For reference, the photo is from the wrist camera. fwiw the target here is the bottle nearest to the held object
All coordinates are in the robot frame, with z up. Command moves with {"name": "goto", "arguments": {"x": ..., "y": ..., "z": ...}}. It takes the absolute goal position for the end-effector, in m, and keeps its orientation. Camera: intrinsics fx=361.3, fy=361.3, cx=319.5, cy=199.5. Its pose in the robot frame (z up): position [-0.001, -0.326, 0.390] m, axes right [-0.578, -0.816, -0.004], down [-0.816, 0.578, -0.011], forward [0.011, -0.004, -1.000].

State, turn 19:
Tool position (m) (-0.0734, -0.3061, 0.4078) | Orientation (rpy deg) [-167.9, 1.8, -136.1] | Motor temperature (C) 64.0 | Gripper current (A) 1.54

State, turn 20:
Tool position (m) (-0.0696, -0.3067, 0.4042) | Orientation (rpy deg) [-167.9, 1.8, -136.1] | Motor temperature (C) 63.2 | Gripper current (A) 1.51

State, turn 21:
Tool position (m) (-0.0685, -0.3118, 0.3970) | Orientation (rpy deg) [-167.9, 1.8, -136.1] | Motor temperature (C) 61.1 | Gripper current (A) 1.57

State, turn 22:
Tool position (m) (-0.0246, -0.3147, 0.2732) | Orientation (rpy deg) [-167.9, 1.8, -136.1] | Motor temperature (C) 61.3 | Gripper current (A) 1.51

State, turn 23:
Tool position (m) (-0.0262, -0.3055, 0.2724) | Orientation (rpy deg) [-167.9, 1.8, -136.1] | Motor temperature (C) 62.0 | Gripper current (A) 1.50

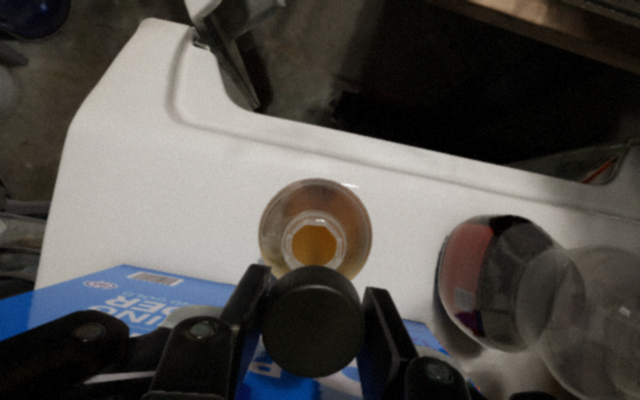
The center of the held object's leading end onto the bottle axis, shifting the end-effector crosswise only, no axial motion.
{"name": "goto", "arguments": {"x": -0.0142, "y": -0.3132, "z": 0.2724}}
